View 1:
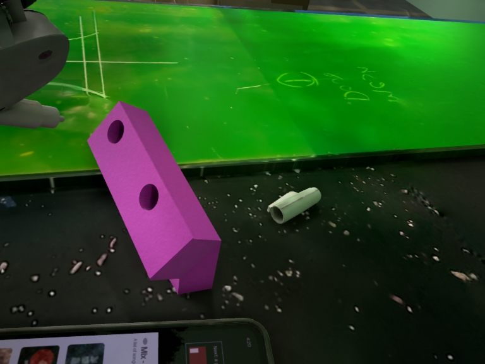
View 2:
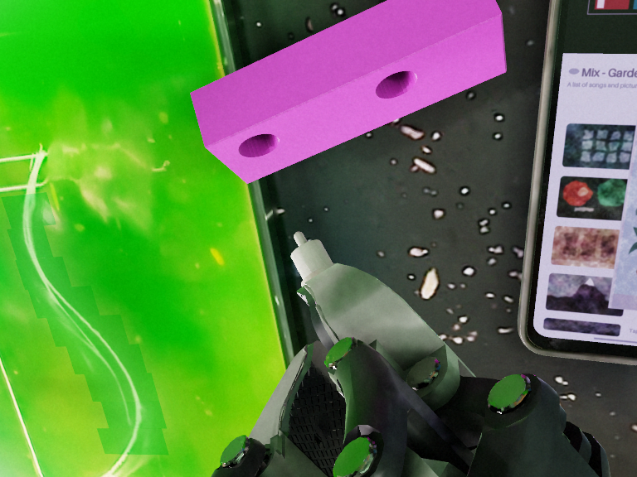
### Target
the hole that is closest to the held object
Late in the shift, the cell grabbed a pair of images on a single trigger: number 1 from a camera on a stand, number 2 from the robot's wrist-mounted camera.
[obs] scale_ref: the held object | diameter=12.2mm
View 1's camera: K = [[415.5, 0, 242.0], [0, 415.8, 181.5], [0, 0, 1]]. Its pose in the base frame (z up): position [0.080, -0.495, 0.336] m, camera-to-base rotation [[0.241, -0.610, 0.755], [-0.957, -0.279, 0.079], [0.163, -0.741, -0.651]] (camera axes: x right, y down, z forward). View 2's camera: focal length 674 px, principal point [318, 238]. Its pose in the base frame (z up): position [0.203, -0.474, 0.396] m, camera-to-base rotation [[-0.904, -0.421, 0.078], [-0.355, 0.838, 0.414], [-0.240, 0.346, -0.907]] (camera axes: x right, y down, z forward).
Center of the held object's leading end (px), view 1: [64, 119]
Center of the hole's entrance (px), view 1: [115, 131]
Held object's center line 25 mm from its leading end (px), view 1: [13, 111]
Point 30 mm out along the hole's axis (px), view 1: [65, 116]
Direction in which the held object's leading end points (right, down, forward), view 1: [0.47, -0.01, 0.88]
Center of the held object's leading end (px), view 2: [296, 232]
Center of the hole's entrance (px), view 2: [258, 145]
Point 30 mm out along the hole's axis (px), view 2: [284, 230]
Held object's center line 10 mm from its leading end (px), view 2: [311, 260]
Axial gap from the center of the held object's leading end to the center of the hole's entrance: 32 mm
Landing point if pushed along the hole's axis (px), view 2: [268, 141]
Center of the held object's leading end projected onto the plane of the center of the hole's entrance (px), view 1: [118, 135]
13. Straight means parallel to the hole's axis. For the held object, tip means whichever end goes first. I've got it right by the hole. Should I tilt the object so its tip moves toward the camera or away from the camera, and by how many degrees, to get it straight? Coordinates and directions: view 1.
Tip toward the camera, 7°
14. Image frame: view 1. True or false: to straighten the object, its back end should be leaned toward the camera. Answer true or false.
false
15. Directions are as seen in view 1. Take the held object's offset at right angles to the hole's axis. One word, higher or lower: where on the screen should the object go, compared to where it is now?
higher
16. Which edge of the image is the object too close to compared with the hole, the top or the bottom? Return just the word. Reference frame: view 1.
bottom
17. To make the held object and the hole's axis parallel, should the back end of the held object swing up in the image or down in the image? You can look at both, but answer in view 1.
Up
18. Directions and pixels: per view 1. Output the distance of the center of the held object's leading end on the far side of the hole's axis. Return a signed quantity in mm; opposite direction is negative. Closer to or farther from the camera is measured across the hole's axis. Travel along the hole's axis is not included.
-3
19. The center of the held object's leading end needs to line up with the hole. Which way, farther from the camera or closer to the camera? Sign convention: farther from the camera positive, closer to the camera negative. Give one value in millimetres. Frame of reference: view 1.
3
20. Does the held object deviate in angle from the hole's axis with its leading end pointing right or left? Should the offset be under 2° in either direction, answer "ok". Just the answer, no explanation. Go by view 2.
Left
